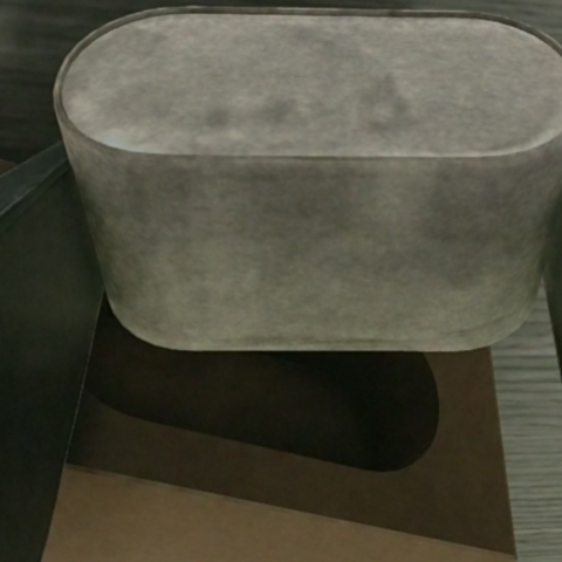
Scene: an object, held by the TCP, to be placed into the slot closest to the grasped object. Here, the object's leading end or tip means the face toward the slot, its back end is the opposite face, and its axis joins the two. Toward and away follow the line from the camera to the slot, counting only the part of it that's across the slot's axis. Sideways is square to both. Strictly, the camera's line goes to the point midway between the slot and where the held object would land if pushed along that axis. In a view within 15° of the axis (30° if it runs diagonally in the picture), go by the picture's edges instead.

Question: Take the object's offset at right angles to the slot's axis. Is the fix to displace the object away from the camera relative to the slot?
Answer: No
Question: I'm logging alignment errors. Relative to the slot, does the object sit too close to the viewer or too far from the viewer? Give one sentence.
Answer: It sits too far from the viewer.
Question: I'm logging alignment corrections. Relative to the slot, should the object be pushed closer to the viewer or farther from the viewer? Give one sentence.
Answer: It should be pushed closer to the viewer.
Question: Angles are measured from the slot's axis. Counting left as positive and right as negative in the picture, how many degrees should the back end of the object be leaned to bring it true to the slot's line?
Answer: -22°
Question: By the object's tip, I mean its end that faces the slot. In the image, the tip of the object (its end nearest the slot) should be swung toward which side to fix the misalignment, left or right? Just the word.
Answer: left
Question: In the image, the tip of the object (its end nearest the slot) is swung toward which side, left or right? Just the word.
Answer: right
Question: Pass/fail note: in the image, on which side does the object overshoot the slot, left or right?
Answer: Left
